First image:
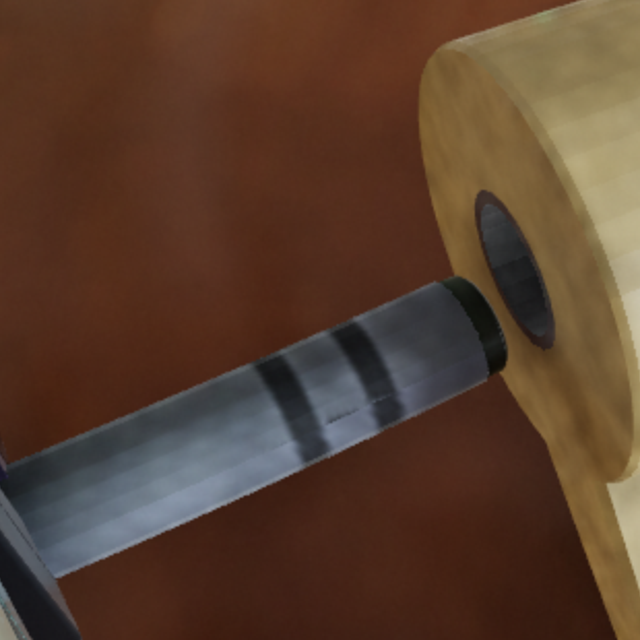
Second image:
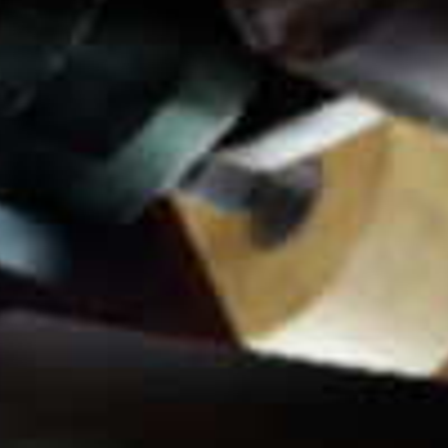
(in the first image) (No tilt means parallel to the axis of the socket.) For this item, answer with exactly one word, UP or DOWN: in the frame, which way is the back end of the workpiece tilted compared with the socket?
DOWN
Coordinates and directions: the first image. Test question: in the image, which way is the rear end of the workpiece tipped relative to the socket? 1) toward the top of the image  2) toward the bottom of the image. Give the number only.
2
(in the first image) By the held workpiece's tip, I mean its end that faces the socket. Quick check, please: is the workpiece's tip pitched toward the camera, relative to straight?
No
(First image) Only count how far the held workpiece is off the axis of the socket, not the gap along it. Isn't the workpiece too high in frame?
No
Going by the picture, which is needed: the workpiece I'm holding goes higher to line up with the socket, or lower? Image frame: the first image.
higher
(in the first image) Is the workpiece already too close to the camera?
No
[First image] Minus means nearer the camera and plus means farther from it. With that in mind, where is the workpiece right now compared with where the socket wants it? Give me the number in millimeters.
+1 mm
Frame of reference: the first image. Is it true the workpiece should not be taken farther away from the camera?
Yes
